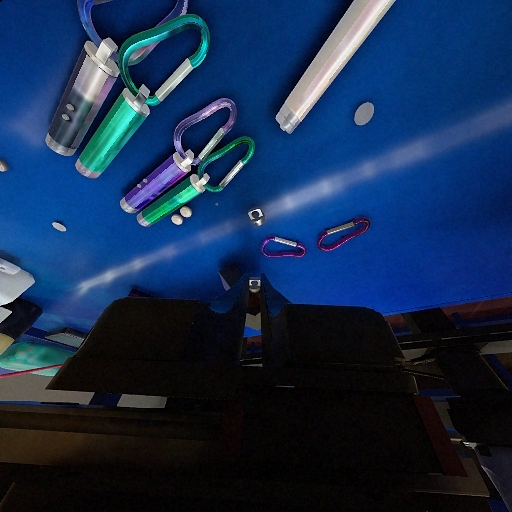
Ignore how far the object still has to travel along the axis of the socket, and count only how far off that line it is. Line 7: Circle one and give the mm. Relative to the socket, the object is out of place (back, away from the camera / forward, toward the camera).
Back, away from the camera, 6.9 mm
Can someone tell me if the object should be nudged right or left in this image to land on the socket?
It should be nudged left.
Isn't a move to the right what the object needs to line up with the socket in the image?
No
